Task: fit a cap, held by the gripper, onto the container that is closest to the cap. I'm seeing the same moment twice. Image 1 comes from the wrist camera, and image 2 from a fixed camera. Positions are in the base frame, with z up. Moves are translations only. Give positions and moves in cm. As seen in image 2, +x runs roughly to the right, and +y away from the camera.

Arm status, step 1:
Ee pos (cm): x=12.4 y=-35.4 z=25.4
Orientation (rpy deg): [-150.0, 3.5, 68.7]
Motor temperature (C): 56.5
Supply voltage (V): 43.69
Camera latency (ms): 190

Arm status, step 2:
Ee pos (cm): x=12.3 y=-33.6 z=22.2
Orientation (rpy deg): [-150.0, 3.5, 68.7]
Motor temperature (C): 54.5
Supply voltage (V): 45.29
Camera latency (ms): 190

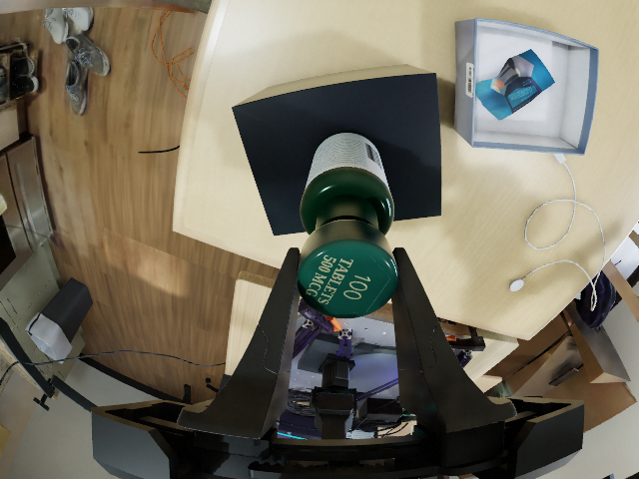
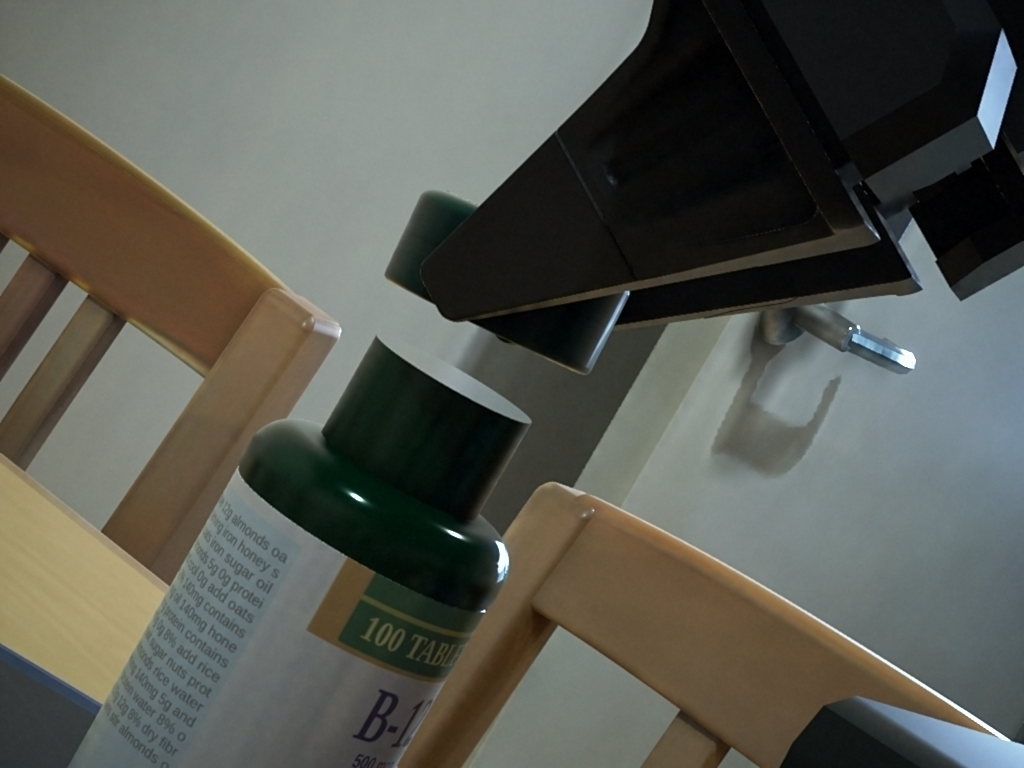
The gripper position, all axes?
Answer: x=12.3 y=-33.6 z=22.2
